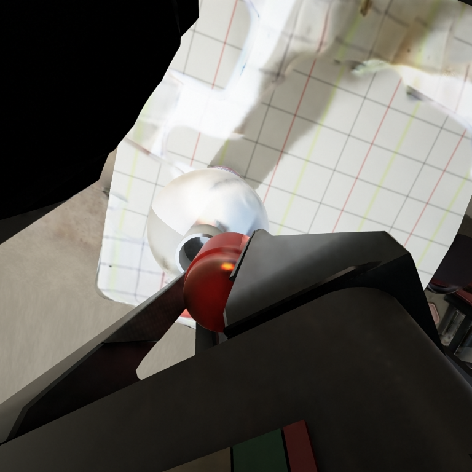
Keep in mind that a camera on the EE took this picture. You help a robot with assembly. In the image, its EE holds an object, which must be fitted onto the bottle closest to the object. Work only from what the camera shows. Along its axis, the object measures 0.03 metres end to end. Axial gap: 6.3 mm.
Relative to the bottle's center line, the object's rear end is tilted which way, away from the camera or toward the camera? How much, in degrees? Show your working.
If it were straight, the object would be seen about 22° from end-on
It's seen about 22° from end-on
Its rear end leans 22 - 22 = 0°
So: 0°
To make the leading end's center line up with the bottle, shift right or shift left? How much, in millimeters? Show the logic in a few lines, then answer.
Leading end at (232, 264), bottle at (201, 258)
Gap along the axis ≈ 6.3 mm
Pushed straight on, it lands at (232, 258)
Its miss has a component of 30.8 px right
Scale that way ≈ 2.33 px/mm
Offset = 30.8 / 2.33 = 13.2 mm
So: 13.2 mm left
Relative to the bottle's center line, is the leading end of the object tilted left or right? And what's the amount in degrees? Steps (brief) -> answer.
Leading end at (232, 264)
30 mm back along its center line: (222, 299)
If it were straight, that would be at (232, 301)
The difference has a component of 10.2 px left
At about 3.3 px/mm, that's 10.2 / 3.3 = 3.1 mm
Its rear end leans asin(3.1 / 30) = 6° that way, so its leading end points right
So: 6° right
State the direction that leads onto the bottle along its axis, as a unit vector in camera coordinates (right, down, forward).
[-0.01, -0.28, 0.96]
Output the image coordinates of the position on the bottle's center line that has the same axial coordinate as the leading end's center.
(199, 263)
